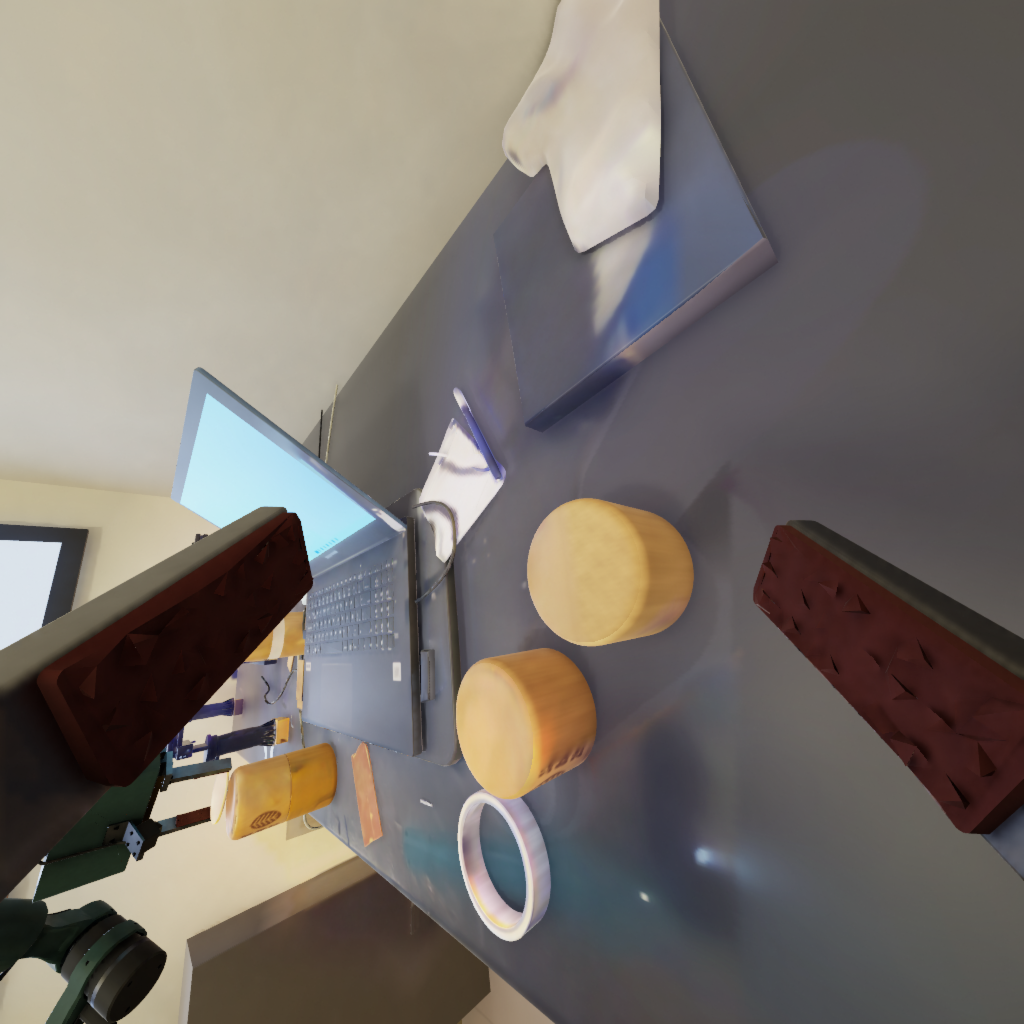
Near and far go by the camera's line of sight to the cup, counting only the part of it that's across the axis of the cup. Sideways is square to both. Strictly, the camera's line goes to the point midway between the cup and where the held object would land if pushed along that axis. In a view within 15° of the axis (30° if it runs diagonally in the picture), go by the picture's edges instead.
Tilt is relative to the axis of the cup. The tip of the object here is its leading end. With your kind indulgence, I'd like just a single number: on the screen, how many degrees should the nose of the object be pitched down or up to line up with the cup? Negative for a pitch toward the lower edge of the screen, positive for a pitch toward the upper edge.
+5.2°
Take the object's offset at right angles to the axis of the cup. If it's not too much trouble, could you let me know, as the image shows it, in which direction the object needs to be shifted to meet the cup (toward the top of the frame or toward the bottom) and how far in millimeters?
Toward the bottom of the frame, 19 mm
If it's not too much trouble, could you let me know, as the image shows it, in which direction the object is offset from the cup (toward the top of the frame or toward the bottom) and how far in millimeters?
Toward the top of the frame, 19 mm
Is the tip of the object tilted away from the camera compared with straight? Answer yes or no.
yes
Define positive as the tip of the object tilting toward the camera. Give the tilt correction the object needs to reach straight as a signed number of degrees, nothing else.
4.0
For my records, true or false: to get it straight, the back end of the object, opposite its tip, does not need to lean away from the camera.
False
